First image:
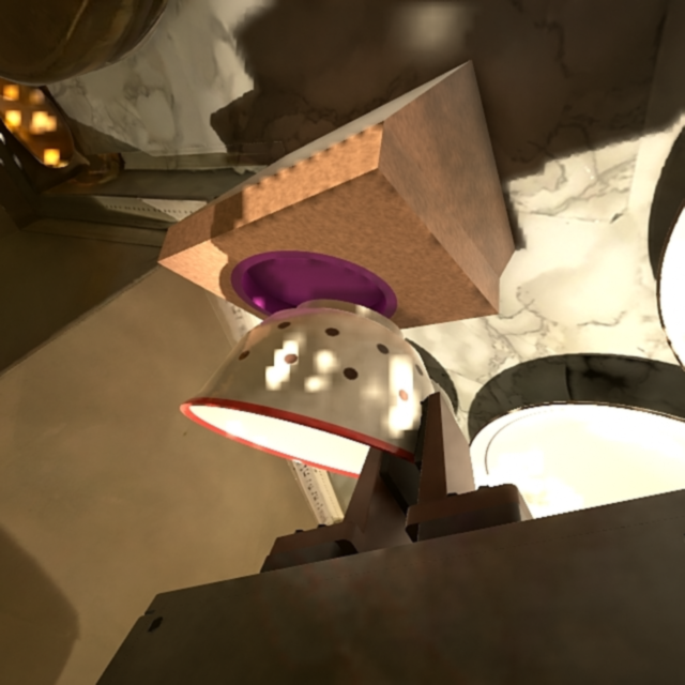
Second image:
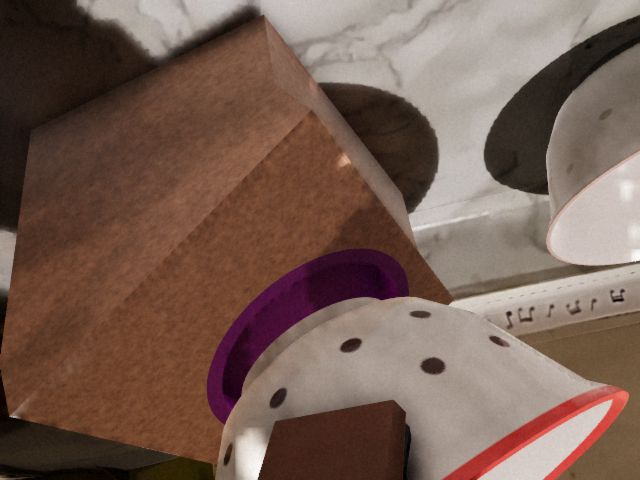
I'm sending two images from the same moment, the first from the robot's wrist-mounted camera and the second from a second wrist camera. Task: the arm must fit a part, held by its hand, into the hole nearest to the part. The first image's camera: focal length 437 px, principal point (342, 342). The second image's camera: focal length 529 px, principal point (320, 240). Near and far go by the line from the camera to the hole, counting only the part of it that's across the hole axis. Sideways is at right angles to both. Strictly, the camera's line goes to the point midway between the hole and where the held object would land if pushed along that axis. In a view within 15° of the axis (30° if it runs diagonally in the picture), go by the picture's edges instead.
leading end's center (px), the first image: (348, 328)
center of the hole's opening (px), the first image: (314, 297)
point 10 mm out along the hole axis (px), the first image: (311, 315)
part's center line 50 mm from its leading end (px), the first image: (319, 429)
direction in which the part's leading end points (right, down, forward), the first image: [0.26, -0.89, 0.37]
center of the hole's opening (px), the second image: (317, 346)
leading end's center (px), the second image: (321, 359)
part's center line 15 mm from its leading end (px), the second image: (346, 398)
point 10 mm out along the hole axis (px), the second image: (331, 365)
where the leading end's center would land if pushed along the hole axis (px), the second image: (289, 318)
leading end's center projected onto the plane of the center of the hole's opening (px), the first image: (354, 291)

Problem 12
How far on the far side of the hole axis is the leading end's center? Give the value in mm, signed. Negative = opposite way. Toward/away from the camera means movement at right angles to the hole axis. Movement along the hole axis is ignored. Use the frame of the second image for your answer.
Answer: -24

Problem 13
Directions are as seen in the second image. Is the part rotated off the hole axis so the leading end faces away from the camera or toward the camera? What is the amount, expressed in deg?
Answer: toward, 6°

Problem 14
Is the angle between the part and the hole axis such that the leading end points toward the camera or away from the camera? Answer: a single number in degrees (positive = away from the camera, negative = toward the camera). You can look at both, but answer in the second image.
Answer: -6

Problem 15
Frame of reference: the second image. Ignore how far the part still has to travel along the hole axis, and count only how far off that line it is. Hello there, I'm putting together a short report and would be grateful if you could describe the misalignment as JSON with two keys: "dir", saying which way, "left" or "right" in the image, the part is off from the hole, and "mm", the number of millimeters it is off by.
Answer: {"dir": "left", "mm": 2}

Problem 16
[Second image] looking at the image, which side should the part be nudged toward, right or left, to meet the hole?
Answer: right

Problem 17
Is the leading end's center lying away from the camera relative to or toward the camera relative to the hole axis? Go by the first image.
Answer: toward

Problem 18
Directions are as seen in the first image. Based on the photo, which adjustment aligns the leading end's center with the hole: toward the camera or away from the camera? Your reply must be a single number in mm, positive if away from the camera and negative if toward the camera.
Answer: +14
